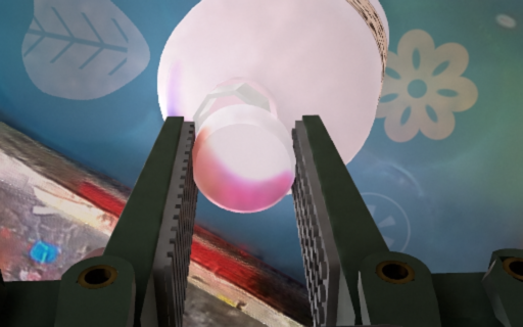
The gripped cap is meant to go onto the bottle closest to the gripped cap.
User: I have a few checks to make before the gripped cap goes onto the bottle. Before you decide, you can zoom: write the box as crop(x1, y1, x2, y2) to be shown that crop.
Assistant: crop(130, 40, 340, 250)
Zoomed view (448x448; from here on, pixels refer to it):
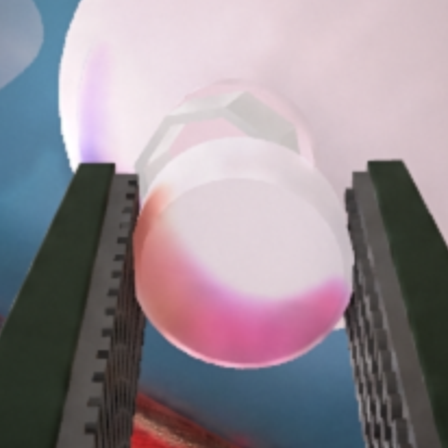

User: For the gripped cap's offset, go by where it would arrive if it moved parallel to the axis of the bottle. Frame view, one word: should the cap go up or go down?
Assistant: up

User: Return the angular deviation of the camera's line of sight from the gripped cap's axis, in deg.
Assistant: 16°

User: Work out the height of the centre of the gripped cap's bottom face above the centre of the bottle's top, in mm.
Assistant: 8.4 mm

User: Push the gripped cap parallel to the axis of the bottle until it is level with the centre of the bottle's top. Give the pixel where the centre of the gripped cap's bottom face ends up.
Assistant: (257, 217)

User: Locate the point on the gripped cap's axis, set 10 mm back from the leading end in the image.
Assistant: (243, 257)

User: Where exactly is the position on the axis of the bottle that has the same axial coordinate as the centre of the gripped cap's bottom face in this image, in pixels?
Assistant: (194, 201)

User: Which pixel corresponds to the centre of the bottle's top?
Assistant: (210, 185)

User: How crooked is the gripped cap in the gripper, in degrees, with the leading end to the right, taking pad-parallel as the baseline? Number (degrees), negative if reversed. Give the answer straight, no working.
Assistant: 0

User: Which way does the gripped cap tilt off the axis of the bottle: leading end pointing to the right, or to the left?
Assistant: Left

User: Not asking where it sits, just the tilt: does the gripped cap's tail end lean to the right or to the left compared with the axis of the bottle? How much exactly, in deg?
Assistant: Right, 14°

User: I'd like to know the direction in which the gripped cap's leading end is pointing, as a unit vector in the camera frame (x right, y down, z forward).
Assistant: [-0.03, -0.30, 0.95]

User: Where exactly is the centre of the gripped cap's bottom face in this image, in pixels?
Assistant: (243, 235)
